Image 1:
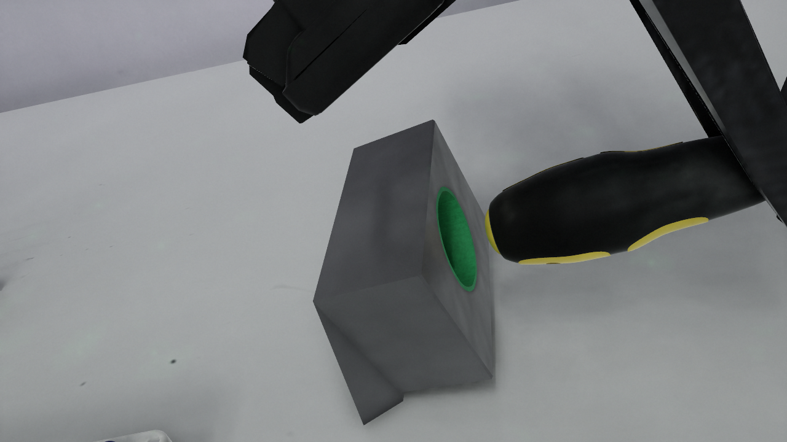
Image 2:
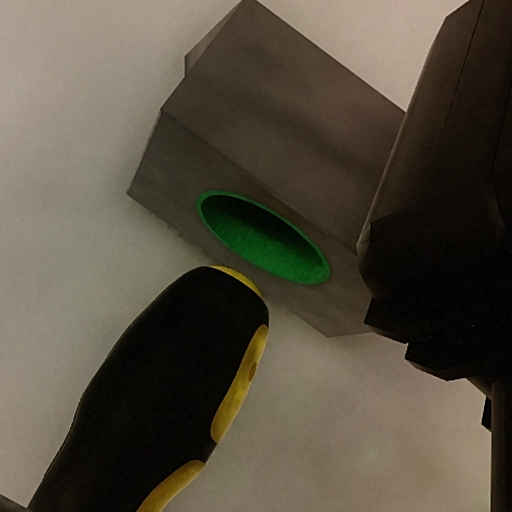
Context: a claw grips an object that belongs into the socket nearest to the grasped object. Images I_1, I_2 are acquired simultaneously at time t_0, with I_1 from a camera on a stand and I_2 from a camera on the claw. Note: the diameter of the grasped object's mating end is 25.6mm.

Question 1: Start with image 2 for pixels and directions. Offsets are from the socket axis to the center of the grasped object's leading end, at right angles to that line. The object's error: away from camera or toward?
Away from the camera.
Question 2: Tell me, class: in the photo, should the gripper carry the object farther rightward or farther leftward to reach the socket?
It should carry it farther leftward.
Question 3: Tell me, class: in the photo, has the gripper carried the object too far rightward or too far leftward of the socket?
It has carried it too far rightward.
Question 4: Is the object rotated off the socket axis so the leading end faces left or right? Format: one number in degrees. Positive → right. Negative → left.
+0.3
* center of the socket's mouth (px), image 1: (457, 238)
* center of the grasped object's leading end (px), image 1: (487, 233)
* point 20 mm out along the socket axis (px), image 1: (528, 219)
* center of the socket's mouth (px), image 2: (260, 239)
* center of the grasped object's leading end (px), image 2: (241, 277)
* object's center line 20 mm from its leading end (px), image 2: (185, 362)
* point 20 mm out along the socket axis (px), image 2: (206, 323)
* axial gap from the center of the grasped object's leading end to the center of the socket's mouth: 7.9 mm
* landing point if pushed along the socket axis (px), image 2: (261, 246)
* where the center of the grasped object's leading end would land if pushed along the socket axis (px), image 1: (461, 240)
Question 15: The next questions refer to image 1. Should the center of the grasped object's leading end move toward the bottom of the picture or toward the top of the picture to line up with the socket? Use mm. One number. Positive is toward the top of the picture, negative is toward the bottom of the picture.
+0.8
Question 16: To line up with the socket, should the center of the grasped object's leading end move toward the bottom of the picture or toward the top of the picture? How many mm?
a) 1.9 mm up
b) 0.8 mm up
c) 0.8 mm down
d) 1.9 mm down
b
